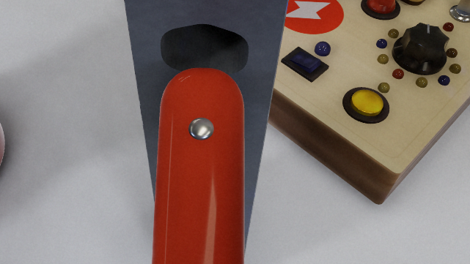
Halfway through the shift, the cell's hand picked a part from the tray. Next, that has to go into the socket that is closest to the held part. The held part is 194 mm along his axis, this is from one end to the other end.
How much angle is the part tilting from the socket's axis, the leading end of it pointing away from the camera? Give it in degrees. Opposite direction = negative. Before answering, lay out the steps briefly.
Leading end at x=203, y=71
30 mm back along its center line: x=199, y=202
If it were straight, that would be at x=187, y=190
The difference has a component of 12.7 px away from the camera
At about 2.61 px/mm, that's 12.7 / 2.61 = 4.9 mm
Its rear end leans asin(4.9 / 30) = 9° that way, so its leading end points towards the camera
Final answer: -9

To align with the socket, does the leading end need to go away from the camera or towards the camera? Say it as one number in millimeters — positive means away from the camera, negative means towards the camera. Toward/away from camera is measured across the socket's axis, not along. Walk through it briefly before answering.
Leading end at x=203, y=71, socket at x=204, y=51
Gap along the axis ≈ 6.7 mm
Pushed straight in, it lands at x=205, y=50
Its miss has a component of 1.4 px towards the camera
Scale that way ≈ 3.12 px/mm
Offset = 1.4 / 3.12 = 0.4 mm
Final answer: 0.4
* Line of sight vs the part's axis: 56°
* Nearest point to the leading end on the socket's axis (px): x=201, y=72
